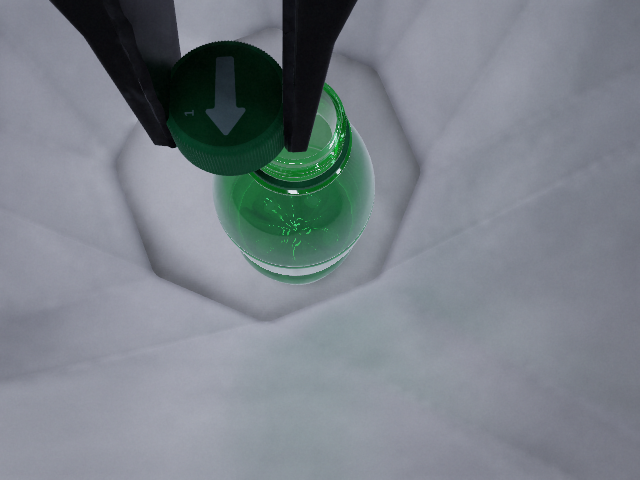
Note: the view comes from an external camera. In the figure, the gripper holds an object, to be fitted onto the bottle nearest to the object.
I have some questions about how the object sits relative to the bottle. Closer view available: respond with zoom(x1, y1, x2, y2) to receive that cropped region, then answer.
zoom(60, 0, 380, 320)
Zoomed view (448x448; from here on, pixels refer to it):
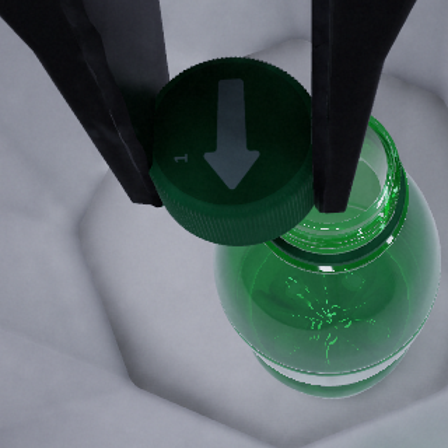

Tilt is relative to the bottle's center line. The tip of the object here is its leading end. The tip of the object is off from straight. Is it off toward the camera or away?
toward

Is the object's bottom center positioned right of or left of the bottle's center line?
left

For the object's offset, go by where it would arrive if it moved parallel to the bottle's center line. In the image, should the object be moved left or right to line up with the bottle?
Right
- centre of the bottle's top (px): [327, 165]
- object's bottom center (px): [240, 168]
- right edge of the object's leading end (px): [324, 157]
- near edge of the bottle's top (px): [338, 230]
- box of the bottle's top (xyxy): [260, 101, 395, 230]
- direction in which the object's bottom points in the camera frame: [-0.02, 0.27, 0.96]
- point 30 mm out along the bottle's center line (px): [327, 89]
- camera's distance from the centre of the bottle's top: 15.4 cm
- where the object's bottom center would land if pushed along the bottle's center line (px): [242, 175]
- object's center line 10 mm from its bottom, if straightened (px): [234, 146]
